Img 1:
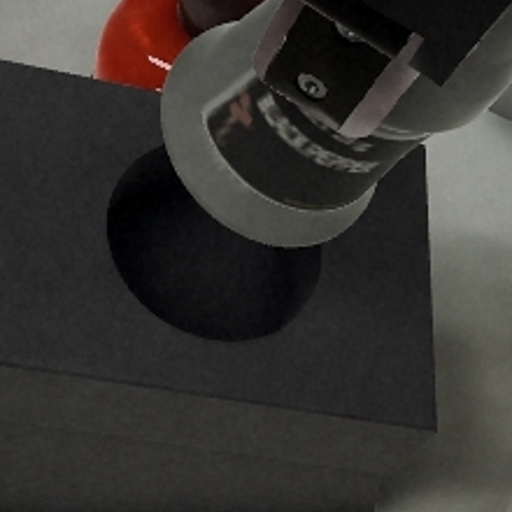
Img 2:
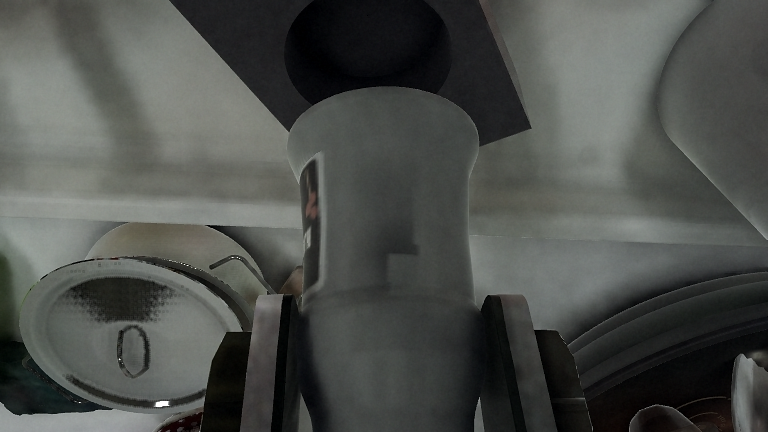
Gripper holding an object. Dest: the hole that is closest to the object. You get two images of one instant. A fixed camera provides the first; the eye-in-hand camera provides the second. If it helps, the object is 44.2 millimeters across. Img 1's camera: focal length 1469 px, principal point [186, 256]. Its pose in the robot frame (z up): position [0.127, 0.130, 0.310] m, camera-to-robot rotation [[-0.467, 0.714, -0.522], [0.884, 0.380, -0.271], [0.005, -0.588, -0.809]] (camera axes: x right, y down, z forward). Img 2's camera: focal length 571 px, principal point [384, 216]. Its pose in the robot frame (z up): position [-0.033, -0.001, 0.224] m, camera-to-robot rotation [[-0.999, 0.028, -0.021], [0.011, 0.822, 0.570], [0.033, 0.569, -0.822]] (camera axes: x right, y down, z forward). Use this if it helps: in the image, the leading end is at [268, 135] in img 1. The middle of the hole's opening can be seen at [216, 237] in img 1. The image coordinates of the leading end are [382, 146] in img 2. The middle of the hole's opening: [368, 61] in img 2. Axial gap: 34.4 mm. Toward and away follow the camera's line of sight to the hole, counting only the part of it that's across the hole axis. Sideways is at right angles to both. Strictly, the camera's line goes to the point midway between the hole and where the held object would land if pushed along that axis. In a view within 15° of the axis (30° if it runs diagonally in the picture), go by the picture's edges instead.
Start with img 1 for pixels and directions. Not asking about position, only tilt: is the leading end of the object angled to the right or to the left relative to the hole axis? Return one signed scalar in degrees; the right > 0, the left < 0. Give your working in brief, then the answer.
Leading end at [268, 135]
10 mm back along its center line: [295, 112]
If it were straight, that would be at [287, 107]
The difference has a component of 9.5 px to the right
At about 5.63 px/mm, that's 9.5 / 5.63 = 1.7 mm
Its back end leans asin(1.7 / 10) = 10° that way, so its leading end points to the left
So: -10

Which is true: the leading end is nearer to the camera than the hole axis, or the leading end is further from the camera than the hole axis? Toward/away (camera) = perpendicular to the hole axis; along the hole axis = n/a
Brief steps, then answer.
Img 1: leading end at [268, 135], hole at [216, 237]
Img 2: leading end at [382, 146], hole at [368, 61]
Let g be the gap along the axis, d the offset away from img 1's camera, and s the offset to the right in img 1
s ≈ -2.4 mm
In img 1 it looks 20.8 mm out along the axis: 0.54 g + 0.84 d + 0.01 s = 20.8
In img 2 it looks 2.7 mm across the axis (right is positive): 1.0 d - 0.01 s = 2.7
Solving: g = 34.4 mm, d = 2.7 mm
So: further

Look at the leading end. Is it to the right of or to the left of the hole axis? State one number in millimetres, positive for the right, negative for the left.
-2.4
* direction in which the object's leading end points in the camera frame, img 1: [-0.42, 0.34, 0.84]
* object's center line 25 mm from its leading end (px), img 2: [386, 244]
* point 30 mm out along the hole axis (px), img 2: [371, 140]
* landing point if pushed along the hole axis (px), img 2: [378, 53]
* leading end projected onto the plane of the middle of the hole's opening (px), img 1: [212, 221]
